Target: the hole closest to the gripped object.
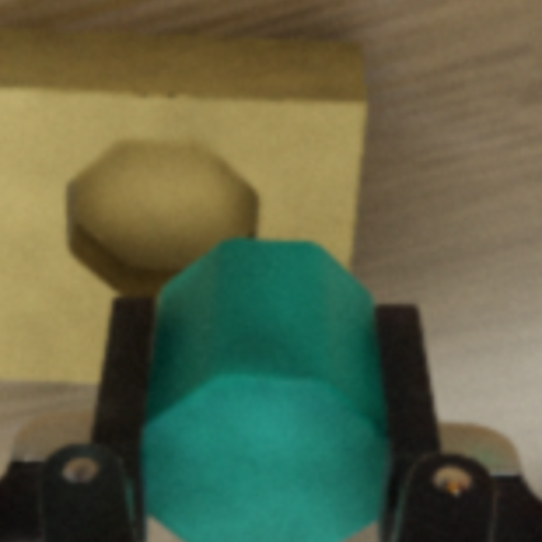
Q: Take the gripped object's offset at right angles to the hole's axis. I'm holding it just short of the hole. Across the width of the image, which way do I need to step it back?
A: To the left.

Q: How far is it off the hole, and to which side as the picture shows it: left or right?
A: 21 mm to the right

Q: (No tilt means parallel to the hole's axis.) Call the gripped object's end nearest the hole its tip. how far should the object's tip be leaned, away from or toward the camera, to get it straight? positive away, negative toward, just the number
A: -3°
